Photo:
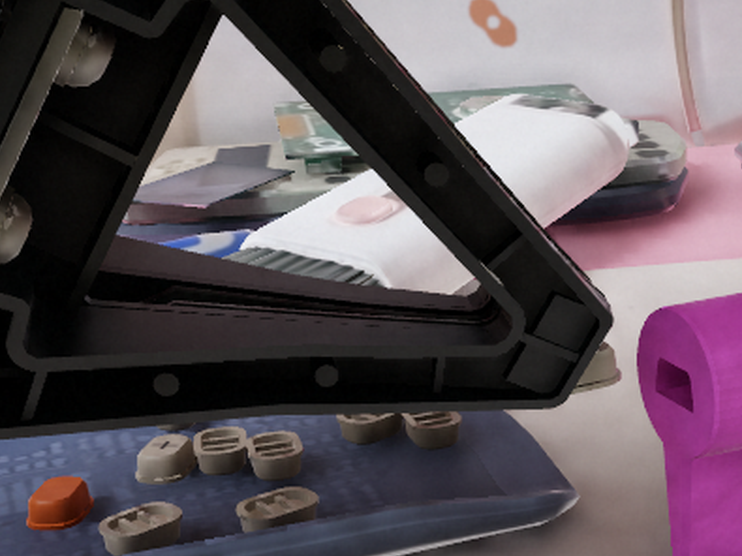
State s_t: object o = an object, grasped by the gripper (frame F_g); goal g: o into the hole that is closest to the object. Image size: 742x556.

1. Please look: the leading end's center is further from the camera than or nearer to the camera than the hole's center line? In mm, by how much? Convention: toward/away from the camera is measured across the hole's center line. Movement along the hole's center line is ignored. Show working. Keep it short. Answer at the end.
Leading end at [614, 355], hole at [674, 383]
Gap along the axis ≈ 6.2 mm
Pushed straight in, it lands at [658, 347]
Its miss has a component of 7.9 px further from the camera
Scale that way ≈ 3.81 px/mm
Offset = 7.9 / 3.81 = 2.1 mm
=> Further, 2.1 mm
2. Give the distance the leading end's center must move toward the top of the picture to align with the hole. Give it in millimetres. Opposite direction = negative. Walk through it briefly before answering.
Leading end at [614, 355], hole at [674, 383]
Gap along the axis ≈ 6.2 mm
Pushed straight in, it lands at [658, 347]
Its miss has a component of 38.8 px toward the top of the picture
Scale that way ≈ 8.04 px/mm
Offset = 38.8 / 8.04 = 4.8 mm
=> -4.8
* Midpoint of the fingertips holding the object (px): [561, 328]
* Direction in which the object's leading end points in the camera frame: [0.94, -0.19, 0.28]
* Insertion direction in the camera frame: [0.94, -0.16, 0.29]
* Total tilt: 2°
